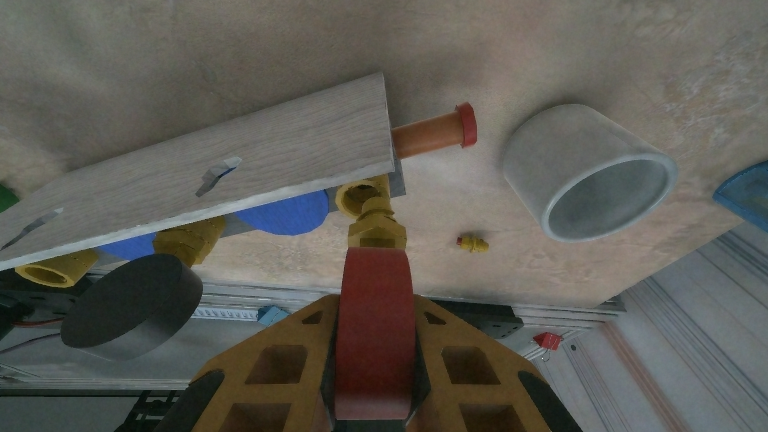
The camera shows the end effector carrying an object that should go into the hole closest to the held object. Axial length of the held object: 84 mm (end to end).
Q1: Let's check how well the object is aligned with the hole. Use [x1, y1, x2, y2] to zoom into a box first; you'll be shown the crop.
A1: [230, 150, 430, 350]
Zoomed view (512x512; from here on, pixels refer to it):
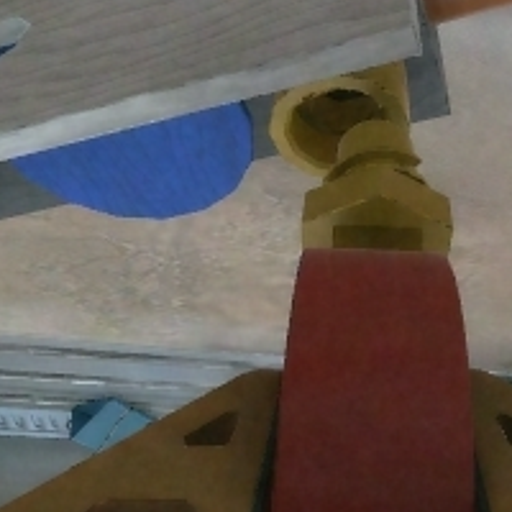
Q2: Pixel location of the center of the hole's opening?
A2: (339, 131)
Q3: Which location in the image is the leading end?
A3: (376, 145)
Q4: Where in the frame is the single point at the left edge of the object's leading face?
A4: (339, 145)
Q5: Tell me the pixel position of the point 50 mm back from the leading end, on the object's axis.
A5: (375, 370)
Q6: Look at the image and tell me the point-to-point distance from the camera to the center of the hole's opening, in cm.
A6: 13.2 cm
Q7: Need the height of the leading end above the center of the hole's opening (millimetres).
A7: 7.9 mm
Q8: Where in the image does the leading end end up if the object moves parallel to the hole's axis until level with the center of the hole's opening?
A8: (375, 120)
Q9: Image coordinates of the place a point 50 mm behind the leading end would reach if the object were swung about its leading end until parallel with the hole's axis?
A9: (380, 381)
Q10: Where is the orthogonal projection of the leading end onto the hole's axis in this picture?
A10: (338, 157)
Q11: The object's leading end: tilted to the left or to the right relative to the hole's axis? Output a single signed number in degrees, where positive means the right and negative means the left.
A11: +1
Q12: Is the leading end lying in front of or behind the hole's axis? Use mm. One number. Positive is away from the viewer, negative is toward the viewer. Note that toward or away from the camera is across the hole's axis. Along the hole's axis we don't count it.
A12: -3.2
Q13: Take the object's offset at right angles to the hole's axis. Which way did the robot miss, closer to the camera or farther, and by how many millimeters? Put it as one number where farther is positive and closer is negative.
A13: -3.2 mm
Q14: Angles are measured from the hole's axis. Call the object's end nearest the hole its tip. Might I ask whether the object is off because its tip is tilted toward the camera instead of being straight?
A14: No
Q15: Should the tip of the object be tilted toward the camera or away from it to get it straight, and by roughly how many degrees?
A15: Toward the camera, 3°
